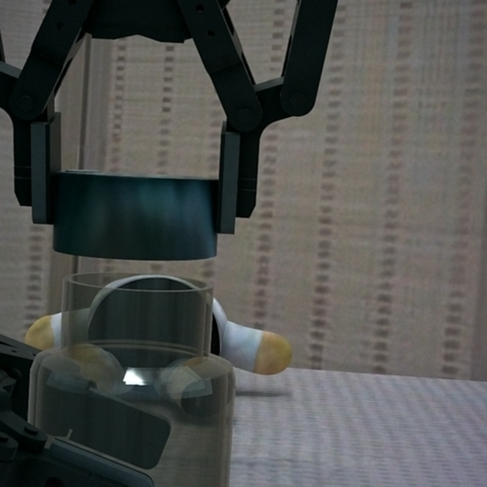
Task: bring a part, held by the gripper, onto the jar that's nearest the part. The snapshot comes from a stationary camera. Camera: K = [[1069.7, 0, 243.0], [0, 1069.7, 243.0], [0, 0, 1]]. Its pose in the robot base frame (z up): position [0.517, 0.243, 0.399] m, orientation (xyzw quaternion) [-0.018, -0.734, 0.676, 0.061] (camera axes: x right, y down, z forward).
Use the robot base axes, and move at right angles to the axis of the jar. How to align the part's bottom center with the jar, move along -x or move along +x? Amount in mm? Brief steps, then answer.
Move right ≈ 2.1 mm, along [-1.00, 0.02, 0.00]
Move to the far side ≈ 1.3 mm, along [-0.02, -1.00, 0.00]
x: 2.1 × -1.0 + 1.3 × -0.02 = -2.1 mm
Final answer: -x, 2.1 mm
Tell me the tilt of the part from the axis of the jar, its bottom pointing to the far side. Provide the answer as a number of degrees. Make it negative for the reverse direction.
0
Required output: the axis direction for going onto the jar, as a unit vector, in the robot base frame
[0.00, 0.00, -1.00]
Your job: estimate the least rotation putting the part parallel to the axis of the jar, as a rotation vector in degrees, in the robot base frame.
[0, -1, 0]
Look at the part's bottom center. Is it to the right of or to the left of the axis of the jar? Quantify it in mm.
Left, 2.1 mm
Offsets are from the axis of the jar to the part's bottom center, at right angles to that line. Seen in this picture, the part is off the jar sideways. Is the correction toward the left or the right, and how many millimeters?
Toward the right, 2.1 mm
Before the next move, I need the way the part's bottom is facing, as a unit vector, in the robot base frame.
[-0.02, 0.00, -1.00]
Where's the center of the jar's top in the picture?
[139, 281]
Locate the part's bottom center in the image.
[135, 252]
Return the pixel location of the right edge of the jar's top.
[214, 285]
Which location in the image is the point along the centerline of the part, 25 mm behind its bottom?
[138, 183]
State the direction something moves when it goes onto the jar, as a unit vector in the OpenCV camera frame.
[-0.06, 0.99, 0.08]
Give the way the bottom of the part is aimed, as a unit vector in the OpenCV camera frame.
[-0.05, 1.00, 0.08]
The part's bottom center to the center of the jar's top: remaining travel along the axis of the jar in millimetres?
10.7 mm
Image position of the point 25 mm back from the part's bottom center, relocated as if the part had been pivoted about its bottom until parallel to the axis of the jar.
[139, 183]
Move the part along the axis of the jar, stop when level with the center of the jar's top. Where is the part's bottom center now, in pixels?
[133, 281]
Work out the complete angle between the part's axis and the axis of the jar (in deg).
1°
